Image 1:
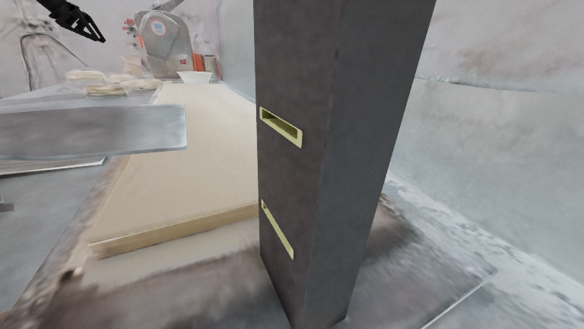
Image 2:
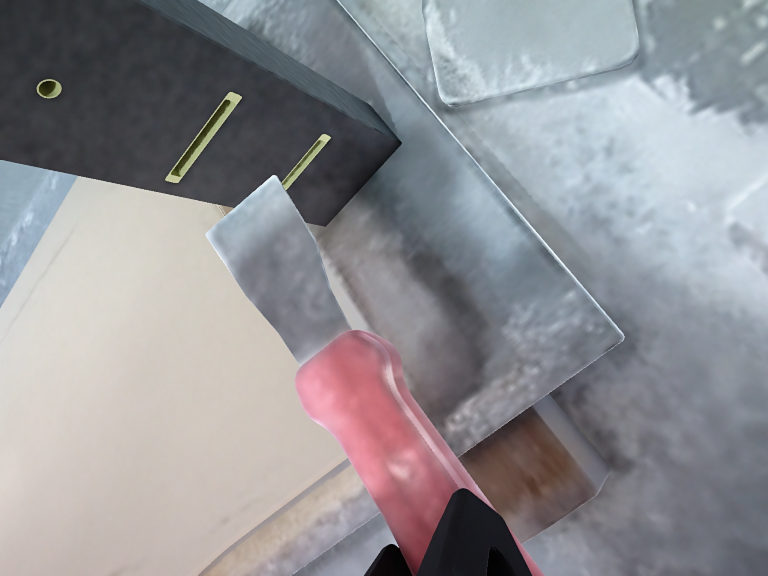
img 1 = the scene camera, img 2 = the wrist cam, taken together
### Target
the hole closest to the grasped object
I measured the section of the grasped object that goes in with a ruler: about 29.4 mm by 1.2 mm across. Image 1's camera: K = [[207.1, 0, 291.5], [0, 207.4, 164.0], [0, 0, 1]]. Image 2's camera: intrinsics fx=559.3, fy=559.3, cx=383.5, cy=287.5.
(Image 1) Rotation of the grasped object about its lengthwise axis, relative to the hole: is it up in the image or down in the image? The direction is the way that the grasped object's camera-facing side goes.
down

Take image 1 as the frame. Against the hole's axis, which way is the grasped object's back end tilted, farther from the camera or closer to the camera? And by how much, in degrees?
farther, 1 degree

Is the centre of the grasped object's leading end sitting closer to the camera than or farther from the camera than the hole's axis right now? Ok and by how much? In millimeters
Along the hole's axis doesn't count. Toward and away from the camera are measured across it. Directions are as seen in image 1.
0 mm

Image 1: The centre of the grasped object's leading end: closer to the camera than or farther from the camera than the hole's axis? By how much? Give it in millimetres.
0 mm
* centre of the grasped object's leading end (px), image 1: (186, 122)
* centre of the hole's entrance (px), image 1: (276, 123)
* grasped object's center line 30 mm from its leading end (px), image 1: (54, 130)
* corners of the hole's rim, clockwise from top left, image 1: (261, 108), (297, 129), (296, 144), (262, 119)
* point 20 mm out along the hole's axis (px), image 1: (221, 128)
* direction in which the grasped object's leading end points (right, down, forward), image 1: [0.90, -0.15, 0.41]
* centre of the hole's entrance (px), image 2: (202, 139)
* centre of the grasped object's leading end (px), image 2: (239, 204)
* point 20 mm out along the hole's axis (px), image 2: (230, 182)
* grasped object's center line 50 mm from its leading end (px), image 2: (321, 335)
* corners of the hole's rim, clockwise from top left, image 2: (225, 98), (236, 103), (181, 177), (169, 174)
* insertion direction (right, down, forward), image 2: [-0.56, -0.76, 0.33]
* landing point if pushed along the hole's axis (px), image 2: (195, 138)
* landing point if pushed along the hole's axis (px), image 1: (276, 116)
